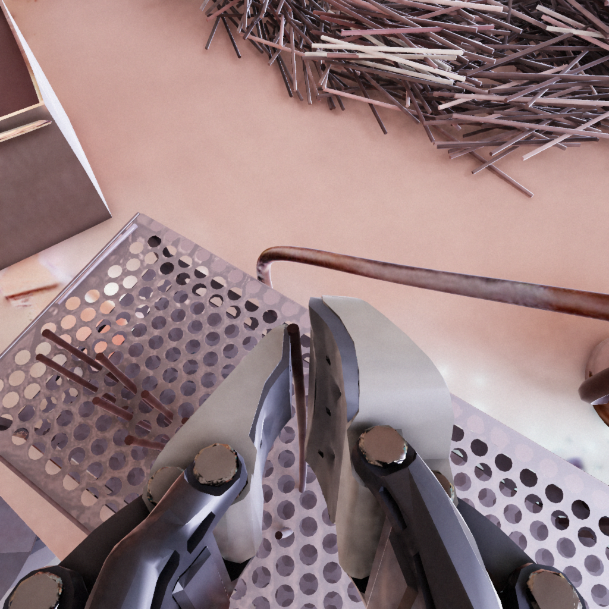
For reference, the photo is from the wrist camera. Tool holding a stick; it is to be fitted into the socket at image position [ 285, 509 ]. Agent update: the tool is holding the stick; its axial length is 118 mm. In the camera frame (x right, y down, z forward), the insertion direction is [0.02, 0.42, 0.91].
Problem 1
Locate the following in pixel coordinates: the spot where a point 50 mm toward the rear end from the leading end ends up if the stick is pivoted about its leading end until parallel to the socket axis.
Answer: (298, 482)
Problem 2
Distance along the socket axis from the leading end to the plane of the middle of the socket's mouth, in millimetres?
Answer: Hard to tell from nearly end-on: roughly 0 to 20 mm. A side view would settle it.
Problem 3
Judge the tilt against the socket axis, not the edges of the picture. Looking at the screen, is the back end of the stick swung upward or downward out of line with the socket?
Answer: upward
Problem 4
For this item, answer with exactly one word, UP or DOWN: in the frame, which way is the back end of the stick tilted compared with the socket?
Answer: UP
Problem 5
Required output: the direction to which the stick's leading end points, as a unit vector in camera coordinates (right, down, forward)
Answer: [0.01, 0.65, 0.76]
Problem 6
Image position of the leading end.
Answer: (301, 489)
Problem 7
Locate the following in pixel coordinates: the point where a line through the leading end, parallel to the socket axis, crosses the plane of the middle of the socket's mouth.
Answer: (302, 490)
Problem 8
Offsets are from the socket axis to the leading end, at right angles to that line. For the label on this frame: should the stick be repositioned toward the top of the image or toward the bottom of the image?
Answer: Bottom
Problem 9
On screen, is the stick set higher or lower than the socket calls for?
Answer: higher
